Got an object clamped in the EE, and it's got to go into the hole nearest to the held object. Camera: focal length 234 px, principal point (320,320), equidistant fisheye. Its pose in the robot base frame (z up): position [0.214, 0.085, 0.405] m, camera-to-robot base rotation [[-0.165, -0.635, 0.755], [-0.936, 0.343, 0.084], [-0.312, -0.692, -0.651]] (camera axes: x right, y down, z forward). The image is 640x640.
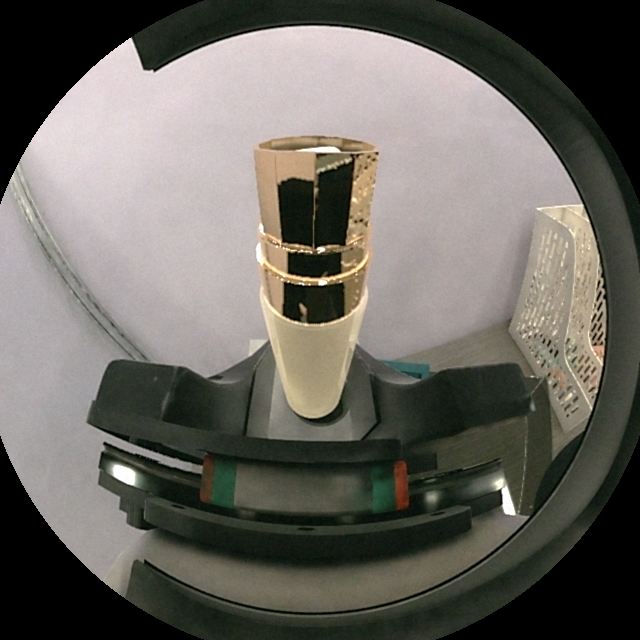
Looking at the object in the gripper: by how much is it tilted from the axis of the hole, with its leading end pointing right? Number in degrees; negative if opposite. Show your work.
Leading end at (313,392)
50 mm back along its center line: (313,363)
If it were straight, that would be at (312,364)
The difference has a component of 0.3 px right
At about 1.69 px/mm, that's 0.3 / 1.69 = 0.2 mm
Its tail end leans asin(0.2 / 50) = 0° that way
Answer: 0
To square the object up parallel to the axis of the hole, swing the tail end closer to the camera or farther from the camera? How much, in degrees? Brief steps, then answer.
Leading end at (313,392)
50 mm back along its center line: (313,363)
If it were straight, that would be at (312,364)
The difference has a component of 1.0 px farther from the camera
At about 1.5 px/mm, that's 1.0 / 1.5 = 0.7 mm
Its tail end leans asin(0.7 / 50) = 1° that way, so its leading end points closer to the camera
Answer: closer, 1 deg
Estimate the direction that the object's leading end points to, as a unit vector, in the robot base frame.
[0.20, 0.30, -0.93]
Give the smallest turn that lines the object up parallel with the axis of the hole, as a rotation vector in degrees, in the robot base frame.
[0, -1, 0]
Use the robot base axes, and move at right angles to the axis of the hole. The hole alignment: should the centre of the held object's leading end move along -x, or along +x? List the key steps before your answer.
Move right ≈ 6.0 mm, along [-0.19, -0.92, -0.34]
Move farther from the camera ≈ -3.0 mm, along [0.96, -0.25, 0.14]
x: 6.0 × -0.19 + -3.0 × 0.96 = -4.0 mm
Answer: -x
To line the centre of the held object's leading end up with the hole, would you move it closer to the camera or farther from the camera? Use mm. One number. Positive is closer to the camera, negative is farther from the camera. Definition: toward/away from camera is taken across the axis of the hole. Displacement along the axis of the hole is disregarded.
3.0
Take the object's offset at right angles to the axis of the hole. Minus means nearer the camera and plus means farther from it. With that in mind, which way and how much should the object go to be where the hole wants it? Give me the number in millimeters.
-3.0 mm
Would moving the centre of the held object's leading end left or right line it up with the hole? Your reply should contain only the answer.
right
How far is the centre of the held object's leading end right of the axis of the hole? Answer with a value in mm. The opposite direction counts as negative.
-6.0
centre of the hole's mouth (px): (320,396)
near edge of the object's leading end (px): (311,418)
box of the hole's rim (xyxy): [293, 372, 348, 423]
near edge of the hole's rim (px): (319,423)
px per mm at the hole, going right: 1.3
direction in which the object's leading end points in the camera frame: [-0.03, 0.62, 0.78]
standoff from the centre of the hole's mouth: 0.3 mm
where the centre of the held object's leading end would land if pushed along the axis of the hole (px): (313,393)
